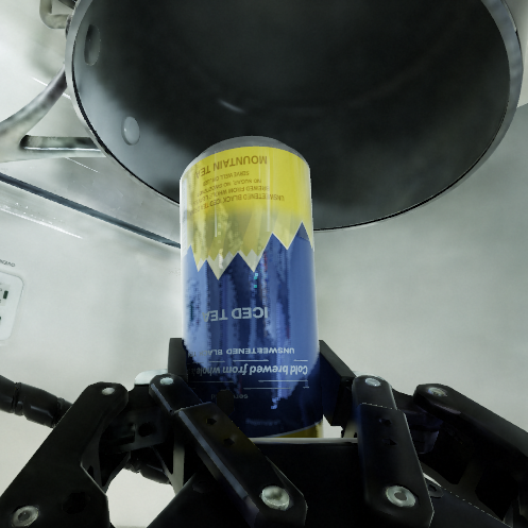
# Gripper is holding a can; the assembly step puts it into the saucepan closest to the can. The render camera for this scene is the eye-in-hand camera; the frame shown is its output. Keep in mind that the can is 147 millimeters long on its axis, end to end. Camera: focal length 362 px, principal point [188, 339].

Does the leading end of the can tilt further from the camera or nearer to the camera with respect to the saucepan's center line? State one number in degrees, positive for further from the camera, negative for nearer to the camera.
+1
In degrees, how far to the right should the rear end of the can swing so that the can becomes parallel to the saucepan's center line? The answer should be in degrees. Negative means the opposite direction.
-13
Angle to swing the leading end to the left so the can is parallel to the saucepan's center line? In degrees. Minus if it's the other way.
-13
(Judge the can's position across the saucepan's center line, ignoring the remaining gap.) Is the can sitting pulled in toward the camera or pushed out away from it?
Pushed out away from the camera, 10.0 mm.
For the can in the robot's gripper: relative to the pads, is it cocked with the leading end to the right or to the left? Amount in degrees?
Left, 1°
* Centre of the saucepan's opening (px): [264, 147]
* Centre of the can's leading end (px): [242, 169]
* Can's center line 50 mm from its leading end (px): [246, 276]
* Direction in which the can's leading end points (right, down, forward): [-0.01, -0.99, 0.11]
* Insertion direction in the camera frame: [0.22, -0.97, 0.09]
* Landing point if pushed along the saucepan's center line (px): [245, 158]
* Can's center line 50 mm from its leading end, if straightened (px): [219, 274]
